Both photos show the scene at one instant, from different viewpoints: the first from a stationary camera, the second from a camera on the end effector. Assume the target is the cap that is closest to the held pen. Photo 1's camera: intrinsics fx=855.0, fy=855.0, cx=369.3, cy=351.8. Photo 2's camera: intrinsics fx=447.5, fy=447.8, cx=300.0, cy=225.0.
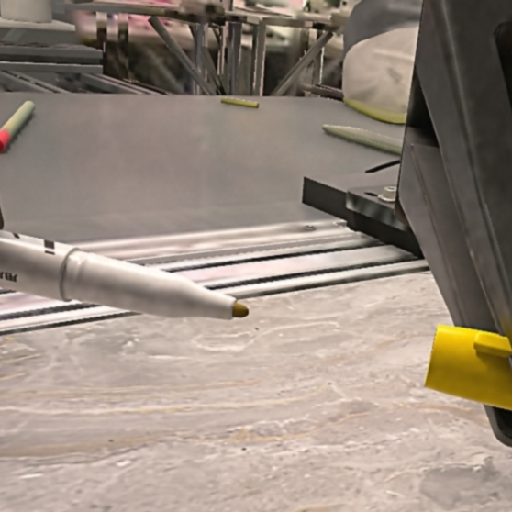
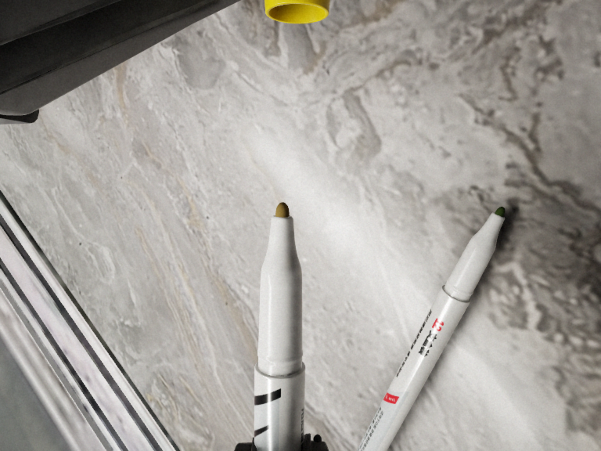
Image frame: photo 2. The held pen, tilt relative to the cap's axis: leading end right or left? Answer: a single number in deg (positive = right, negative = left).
1
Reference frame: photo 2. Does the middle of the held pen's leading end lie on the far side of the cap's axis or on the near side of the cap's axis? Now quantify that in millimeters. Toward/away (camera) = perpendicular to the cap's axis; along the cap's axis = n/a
Far side, 2 mm
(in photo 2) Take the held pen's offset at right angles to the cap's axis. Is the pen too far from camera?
Yes
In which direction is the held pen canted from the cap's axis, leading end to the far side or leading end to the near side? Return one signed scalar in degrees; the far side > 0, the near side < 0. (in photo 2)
-1
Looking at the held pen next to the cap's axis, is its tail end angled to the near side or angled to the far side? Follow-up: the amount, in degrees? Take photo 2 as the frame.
Far side, 1°
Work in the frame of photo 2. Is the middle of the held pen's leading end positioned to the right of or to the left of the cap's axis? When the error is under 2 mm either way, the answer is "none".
Left
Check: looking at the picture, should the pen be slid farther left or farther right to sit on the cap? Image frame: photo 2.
Farther right
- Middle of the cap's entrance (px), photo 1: (430, 355)
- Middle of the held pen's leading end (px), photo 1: (248, 312)
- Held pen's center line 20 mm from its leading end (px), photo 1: (139, 289)
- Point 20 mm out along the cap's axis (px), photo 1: (315, 330)
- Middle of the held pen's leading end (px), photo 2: (282, 202)
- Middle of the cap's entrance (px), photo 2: (297, 14)
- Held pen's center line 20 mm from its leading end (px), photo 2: (281, 305)
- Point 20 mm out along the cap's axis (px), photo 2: (296, 133)
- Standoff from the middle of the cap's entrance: 32 mm
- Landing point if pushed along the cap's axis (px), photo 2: (283, 18)
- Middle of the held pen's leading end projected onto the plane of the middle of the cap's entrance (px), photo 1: (431, 352)
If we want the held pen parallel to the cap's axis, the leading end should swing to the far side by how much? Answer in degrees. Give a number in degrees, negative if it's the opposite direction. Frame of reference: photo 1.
1
